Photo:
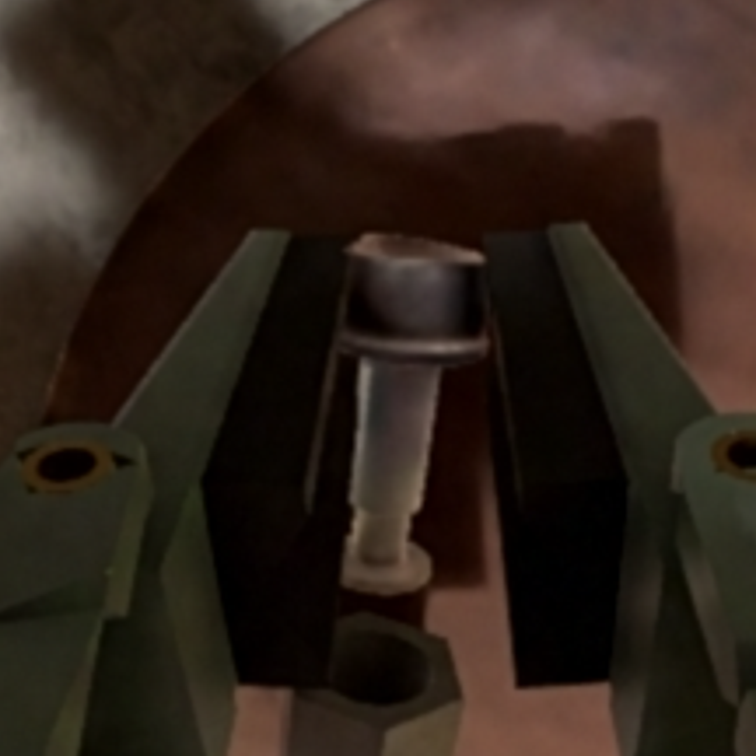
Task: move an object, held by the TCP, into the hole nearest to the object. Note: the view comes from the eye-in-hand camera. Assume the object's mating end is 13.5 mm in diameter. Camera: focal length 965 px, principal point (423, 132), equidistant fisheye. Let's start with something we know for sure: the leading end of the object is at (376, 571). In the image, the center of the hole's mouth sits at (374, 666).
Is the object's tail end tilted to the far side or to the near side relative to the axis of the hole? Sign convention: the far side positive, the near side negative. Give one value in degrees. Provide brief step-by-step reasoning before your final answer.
Leading end at (376, 571)
30 mm back along its center line: (402, 349)
If it were straight, that would be at (405, 358)
The difference has a component of 10.2 px to the far side
At about 3.19 px/mm, that's 10.2 / 3.19 = 3.2 mm
Its tail end leans asin(3.2 / 30) = 6° that way, so its leading end points to the near side
Answer: +6

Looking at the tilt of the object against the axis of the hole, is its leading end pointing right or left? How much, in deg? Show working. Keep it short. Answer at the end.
Leading end at (376, 571)
30 mm back along its center line: (402, 349)
If it were straight, that would be at (405, 358)
The difference has a component of 4.7 px left
At about 8.61 px/mm, that's 4.7 / 8.61 = 0.5 mm
Its tail end leans asin(0.5 / 30) = 1° that way, so its leading end points right
Answer: 1 degree right

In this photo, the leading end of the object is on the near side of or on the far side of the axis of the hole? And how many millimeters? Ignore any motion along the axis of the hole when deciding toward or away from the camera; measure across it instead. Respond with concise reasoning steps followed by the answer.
Leading end at (376, 571), hole at (374, 666)
Gap along the axis ≈ 11.9 mm
Pushed straight in, it lands at (366, 641)
Its miss has a component of 23.7 px to the far side
Scale that way ≈ 4.71 px/mm
Offset = 23.7 / 4.71 = 5.0 mm
Answer: 5.0 mm to the far side
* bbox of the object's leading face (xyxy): [322, 546, 429, 598]
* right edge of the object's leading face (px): (429, 577)
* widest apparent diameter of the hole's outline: 119 px
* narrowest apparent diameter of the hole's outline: 73 px
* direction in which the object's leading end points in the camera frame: [-0.12, 0.99, 0.05]
